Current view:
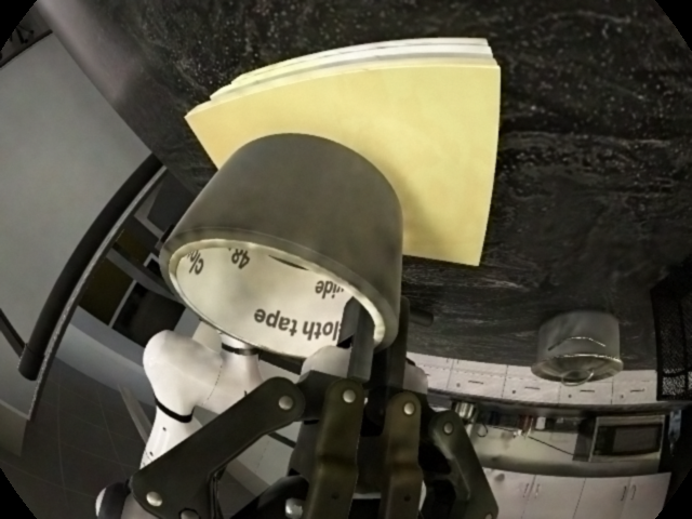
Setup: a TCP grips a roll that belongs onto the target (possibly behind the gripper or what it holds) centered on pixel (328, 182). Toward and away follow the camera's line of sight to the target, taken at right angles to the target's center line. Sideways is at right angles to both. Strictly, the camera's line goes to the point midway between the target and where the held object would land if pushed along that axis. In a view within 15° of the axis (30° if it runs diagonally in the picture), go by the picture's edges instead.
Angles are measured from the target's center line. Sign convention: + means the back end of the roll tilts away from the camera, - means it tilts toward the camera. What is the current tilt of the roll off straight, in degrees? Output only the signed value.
-12

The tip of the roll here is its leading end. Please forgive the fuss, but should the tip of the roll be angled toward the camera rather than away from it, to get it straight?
Yes

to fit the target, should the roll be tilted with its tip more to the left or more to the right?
right

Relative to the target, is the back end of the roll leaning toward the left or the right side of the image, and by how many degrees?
Toward the right side, 7 degrees

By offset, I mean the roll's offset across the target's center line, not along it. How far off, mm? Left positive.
1.0 mm
